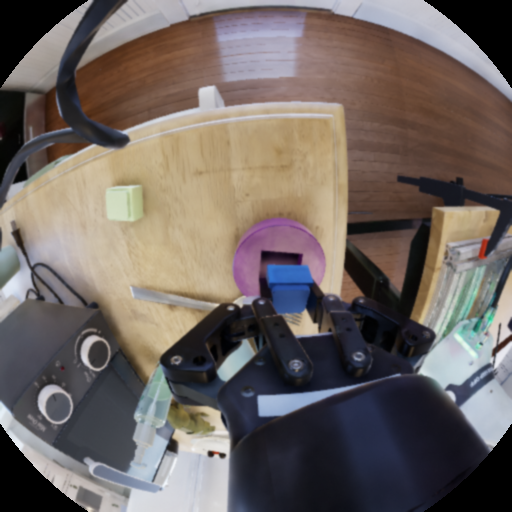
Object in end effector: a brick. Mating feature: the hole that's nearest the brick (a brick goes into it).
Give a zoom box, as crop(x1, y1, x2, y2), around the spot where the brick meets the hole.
crop(240, 230, 340, 330)
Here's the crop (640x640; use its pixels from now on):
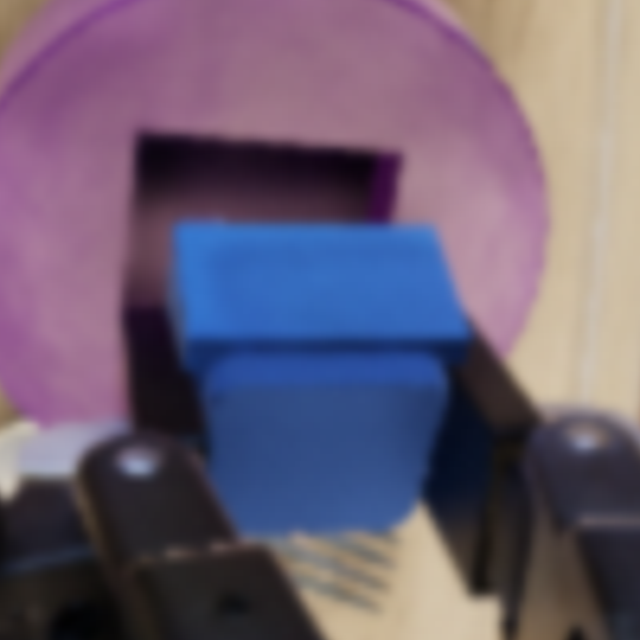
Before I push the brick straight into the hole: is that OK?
Not yet. Swing the brick's back end 14° nearer to the camera, pivoting on its leading end. Shift the brick 2.8 mm to the left. Then push it straight in.
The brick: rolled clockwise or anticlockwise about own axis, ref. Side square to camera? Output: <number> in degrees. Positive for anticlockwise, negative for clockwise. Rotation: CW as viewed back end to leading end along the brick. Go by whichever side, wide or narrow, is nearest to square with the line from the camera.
-16
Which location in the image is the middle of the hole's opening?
(255, 261)
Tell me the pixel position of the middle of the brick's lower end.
(289, 320)
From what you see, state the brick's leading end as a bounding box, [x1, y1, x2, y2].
[154, 221, 436, 407]
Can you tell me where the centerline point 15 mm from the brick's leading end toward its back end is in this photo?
(307, 408)
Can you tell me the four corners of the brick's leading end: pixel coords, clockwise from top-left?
(173, 221), (436, 222), (387, 404), (154, 407)
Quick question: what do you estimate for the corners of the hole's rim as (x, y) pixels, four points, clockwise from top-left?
(136, 130), (404, 150), (361, 378), (115, 364)
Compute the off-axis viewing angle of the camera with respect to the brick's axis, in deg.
45
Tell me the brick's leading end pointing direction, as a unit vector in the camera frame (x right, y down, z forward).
[-0.04, -0.61, 0.79]
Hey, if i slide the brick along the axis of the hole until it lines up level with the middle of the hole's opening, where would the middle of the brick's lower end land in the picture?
(275, 253)
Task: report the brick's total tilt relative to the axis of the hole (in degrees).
14
